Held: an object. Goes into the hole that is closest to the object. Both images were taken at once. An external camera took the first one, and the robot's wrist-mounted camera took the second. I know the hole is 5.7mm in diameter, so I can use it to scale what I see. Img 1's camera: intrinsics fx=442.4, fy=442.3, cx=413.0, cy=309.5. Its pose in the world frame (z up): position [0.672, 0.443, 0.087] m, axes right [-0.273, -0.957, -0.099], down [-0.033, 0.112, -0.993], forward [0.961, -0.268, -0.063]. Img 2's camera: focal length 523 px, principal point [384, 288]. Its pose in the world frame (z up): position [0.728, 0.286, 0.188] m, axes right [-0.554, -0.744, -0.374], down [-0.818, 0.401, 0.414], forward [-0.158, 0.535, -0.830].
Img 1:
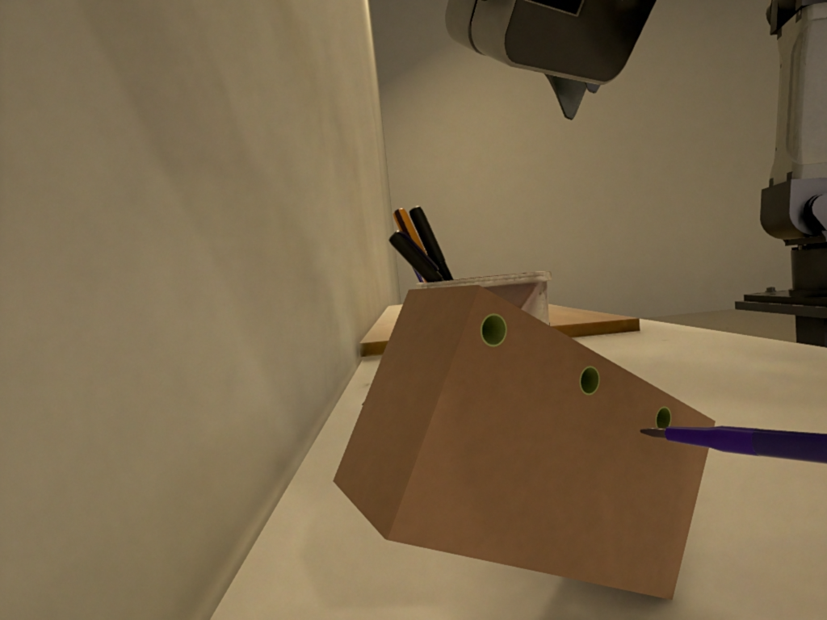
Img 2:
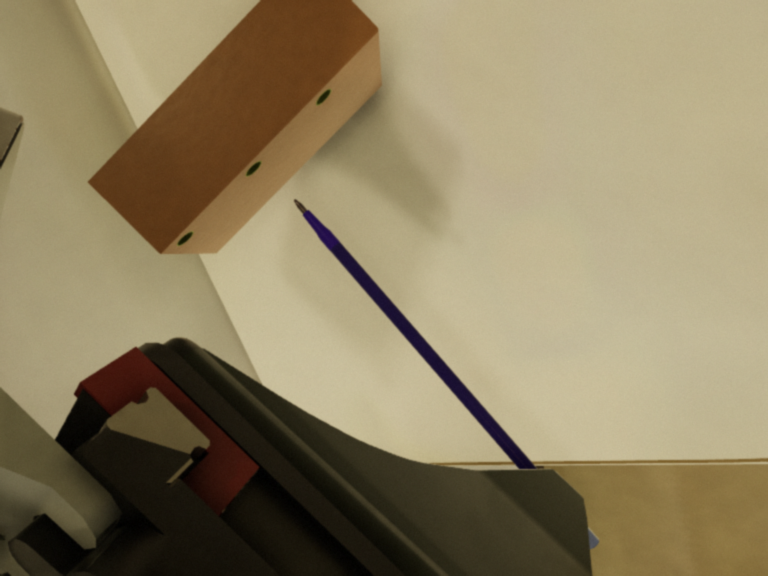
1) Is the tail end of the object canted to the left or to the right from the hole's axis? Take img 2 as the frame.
left
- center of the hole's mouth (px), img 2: [253, 168]
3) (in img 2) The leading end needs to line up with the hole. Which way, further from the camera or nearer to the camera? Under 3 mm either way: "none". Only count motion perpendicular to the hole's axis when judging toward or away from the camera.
nearer
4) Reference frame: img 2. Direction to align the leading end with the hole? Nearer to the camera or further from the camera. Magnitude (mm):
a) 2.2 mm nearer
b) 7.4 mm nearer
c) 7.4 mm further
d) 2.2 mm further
b
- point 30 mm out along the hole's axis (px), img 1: [745, 408]
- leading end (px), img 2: [294, 199]
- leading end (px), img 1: [641, 431]
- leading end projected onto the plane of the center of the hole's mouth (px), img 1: [584, 415]
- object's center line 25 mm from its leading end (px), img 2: [347, 260]
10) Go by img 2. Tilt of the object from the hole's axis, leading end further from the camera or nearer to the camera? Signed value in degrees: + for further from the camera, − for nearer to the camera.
8
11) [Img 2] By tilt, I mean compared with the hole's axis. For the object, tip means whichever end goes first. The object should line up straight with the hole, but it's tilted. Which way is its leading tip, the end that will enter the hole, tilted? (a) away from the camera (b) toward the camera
a
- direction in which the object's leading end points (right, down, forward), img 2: [-0.65, -0.75, 0.11]
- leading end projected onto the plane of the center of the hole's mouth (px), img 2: [263, 168]
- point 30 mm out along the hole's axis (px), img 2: [326, 242]
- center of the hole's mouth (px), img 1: [589, 380]
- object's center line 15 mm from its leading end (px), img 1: [726, 439]
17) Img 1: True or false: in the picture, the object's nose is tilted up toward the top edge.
False
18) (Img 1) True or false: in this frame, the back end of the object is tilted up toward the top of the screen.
True
